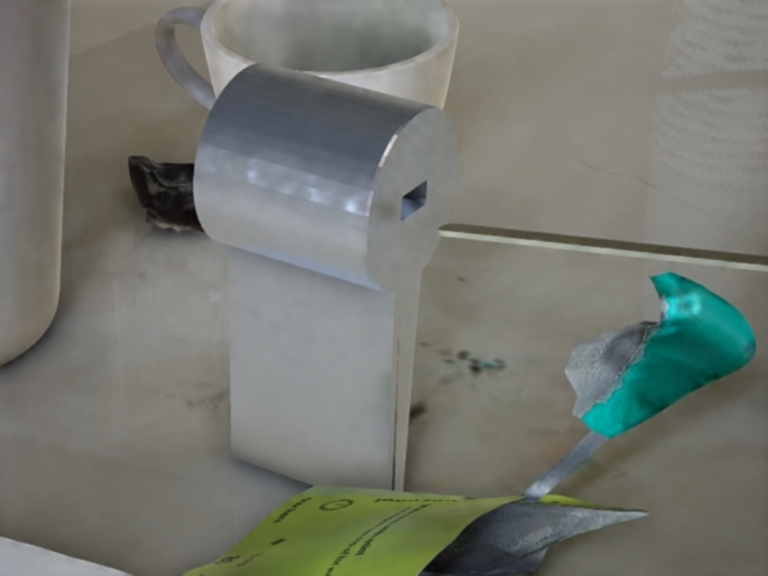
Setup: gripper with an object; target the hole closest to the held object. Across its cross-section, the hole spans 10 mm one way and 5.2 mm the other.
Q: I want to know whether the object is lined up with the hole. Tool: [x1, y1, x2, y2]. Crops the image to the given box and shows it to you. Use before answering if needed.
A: [360, 120, 560, 320]
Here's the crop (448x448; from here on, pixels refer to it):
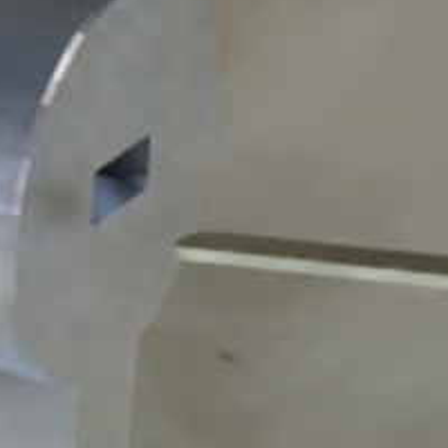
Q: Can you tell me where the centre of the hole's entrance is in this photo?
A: (121, 180)
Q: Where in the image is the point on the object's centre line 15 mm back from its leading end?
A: (338, 260)
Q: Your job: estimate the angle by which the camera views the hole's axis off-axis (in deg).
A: 65
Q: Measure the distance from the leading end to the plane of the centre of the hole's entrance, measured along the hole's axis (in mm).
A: 6
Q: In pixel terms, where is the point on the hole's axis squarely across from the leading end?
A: (178, 196)
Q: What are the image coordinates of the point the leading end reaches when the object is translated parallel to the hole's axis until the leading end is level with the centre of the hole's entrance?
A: (125, 227)
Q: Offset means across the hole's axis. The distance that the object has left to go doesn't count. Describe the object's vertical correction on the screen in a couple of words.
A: Move it up
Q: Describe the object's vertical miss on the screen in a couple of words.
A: Too far down
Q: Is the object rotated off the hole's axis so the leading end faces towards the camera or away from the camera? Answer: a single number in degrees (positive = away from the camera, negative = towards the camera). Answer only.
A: 6
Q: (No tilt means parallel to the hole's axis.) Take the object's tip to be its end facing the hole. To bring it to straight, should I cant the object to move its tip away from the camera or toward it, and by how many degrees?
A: Tip toward the camera, 6°
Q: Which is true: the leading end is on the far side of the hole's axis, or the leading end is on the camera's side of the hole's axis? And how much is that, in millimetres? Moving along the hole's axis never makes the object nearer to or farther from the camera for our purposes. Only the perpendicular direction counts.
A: 3 mm to the far side
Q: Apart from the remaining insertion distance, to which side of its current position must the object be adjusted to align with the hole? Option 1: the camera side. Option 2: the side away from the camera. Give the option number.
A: 1
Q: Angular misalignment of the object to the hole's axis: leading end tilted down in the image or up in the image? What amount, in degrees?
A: 8 degrees down
